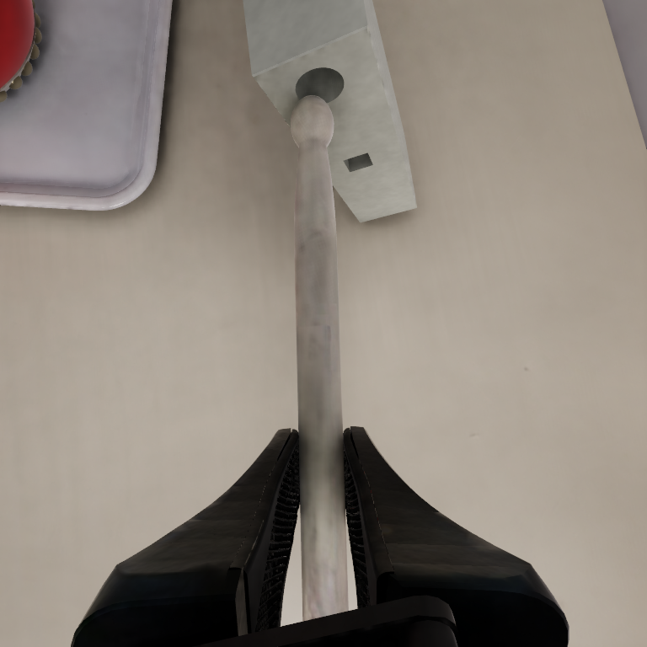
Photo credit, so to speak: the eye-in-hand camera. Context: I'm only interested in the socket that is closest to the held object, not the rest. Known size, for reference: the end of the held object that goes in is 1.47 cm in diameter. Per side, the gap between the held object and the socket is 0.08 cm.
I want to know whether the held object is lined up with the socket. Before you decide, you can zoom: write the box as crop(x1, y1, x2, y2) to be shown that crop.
crop(200, 50, 420, 270)
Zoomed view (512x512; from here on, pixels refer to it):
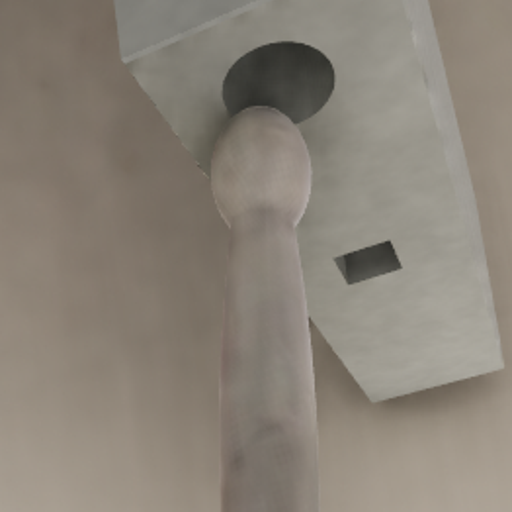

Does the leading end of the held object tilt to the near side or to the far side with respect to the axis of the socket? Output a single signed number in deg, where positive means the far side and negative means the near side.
-2.3

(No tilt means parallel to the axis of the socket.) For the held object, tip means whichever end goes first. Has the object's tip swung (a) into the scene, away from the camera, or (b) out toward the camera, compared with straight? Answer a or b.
b

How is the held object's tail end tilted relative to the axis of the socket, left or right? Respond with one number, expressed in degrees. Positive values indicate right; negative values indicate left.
-6.3

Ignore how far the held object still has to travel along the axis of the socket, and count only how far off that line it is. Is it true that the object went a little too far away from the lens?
Yes

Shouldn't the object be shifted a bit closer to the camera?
Yes
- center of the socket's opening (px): (278, 88)
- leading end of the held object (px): (259, 114)

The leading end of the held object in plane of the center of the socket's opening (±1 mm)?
yes
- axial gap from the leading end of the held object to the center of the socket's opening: 0.5 mm
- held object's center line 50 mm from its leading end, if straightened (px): (305, 438)
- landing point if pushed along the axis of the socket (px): (259, 111)
